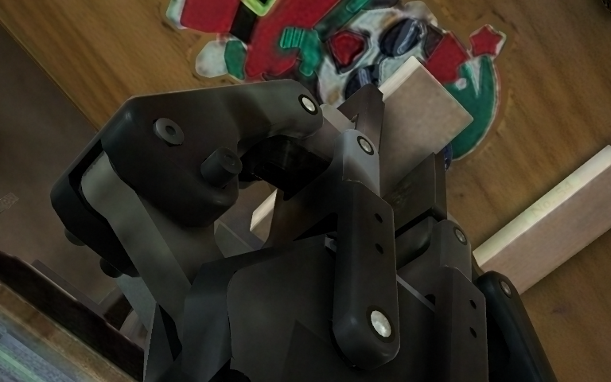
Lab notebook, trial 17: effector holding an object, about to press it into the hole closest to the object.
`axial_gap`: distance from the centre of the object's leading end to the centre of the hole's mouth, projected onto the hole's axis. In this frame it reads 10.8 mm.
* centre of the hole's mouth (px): (244, 259)
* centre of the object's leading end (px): (277, 243)
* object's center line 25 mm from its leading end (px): (328, 195)
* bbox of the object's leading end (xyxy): [248, 212, 303, 276]
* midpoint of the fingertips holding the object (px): (384, 136)
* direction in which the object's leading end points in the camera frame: [-0.69, 0.67, 0.28]
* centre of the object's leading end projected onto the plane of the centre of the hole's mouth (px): (256, 262)
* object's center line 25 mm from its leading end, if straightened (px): (329, 196)
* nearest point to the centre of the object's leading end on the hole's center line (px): (266, 239)
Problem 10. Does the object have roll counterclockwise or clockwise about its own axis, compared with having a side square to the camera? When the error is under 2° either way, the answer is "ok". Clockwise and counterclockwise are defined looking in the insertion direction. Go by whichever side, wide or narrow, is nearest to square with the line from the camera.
counterclockwise
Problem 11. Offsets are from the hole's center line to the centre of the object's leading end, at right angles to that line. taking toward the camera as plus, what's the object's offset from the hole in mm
-4.8 mm
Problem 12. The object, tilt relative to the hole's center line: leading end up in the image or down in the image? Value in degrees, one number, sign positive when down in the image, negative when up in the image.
1
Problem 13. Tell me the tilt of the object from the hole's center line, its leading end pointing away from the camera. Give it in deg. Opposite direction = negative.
-1
